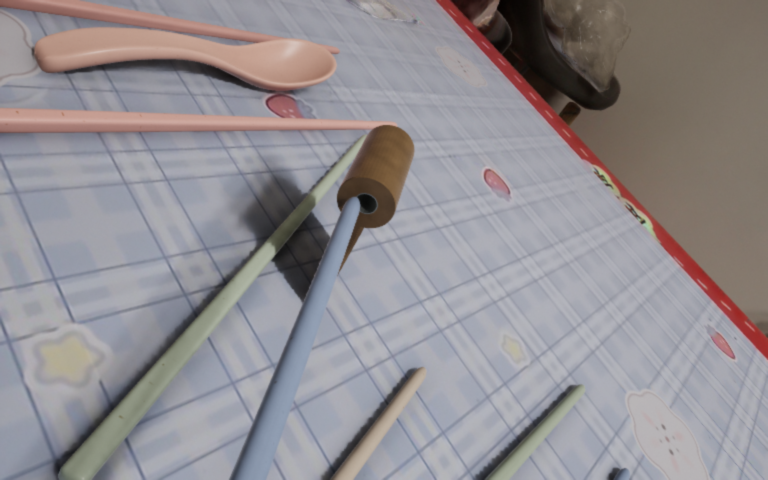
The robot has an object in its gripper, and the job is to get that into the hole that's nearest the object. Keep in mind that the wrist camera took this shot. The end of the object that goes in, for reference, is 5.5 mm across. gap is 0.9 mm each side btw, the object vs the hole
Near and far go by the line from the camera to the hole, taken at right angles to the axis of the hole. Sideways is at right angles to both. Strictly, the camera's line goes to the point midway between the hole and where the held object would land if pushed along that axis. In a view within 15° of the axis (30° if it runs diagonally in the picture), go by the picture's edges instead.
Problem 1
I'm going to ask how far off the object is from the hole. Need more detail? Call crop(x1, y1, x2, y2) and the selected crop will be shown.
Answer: crop(290, 160, 390, 260)
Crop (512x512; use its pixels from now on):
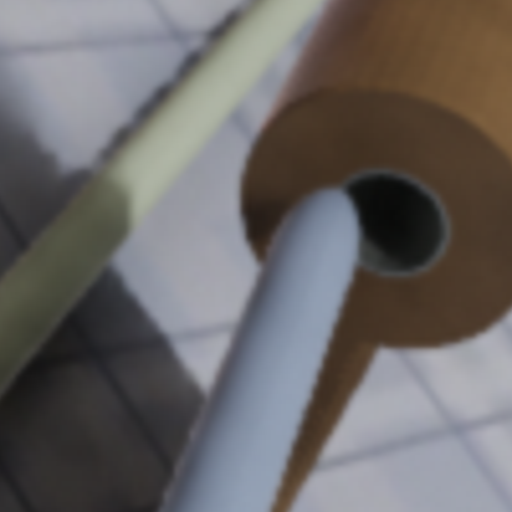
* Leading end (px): (335, 197)
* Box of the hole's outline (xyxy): [332, 175, 444, 271]
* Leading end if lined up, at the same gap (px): (381, 241)
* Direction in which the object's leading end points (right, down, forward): [0.16, -0.60, 0.78]
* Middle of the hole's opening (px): (388, 223)
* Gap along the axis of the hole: 2.0 mm

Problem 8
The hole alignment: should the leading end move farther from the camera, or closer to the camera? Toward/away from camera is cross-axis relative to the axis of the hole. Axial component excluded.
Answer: Farther

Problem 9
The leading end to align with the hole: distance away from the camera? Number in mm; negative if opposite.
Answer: +1.7
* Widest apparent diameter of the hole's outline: 115 px
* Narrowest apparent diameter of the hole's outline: 93 px
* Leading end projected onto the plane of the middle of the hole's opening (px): (343, 180)
